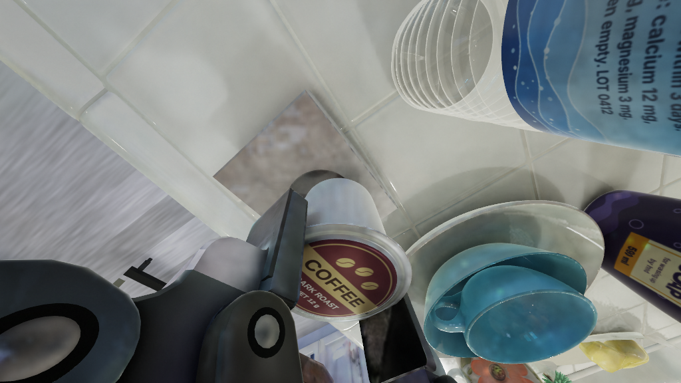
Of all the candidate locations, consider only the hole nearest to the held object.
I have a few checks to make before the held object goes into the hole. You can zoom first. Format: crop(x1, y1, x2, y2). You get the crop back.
crop(210, 90, 420, 300)
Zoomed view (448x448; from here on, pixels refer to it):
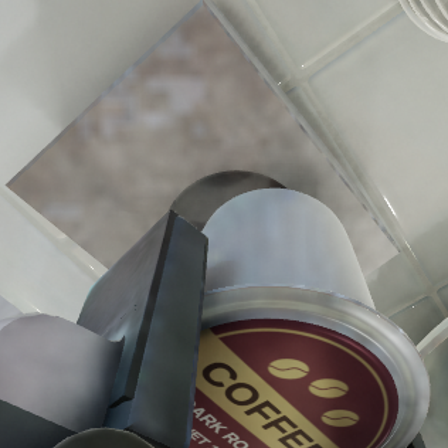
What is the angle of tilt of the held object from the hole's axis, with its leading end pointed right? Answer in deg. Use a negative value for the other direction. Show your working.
Leading end at [274, 252]
30 mm back along its center line: [272, 340]
If it were straight, that would be at [286, 332]
The difference has a component of 13.9 px left
At about 5.22 px/mm, that's 13.9 / 5.22 = 2.7 mm
Its rear end leans asin(2.7 / 30) = 5° that way, so its leading end points right
=> 5
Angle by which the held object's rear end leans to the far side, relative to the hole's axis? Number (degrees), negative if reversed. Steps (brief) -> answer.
Leading end at [274, 252]
30 mm back along its center line: [272, 340]
If it were straight, that would be at [286, 332]
The difference has a component of 6.9 px to the far side
At about 4.04 px/mm, that's 6.9 / 4.04 = 1.7 mm
Its rear end leans asin(1.7 / 30) = 3° that way, so its leading end points to the near side
=> 3
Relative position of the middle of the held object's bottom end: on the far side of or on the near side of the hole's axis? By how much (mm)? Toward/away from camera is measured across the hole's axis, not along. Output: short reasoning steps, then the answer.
Leading end at [274, 252], hole at [237, 239]
Gap along the axis ≈ 14.1 mm
Pushed straight in, it lands at [270, 226]
Its miss has a component of 10.4 px to the near side
Scale that way ≈ 3.11 px/mm
Offset = 10.4 / 3.11 = 3.3 mm
=> 3.3 mm to the near side
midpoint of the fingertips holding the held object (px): [265, 329]
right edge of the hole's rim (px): [309, 234]
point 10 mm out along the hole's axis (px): [237, 257]
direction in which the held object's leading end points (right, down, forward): [0.00, -0.49, 0.87]
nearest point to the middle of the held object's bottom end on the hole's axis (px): [237, 266]
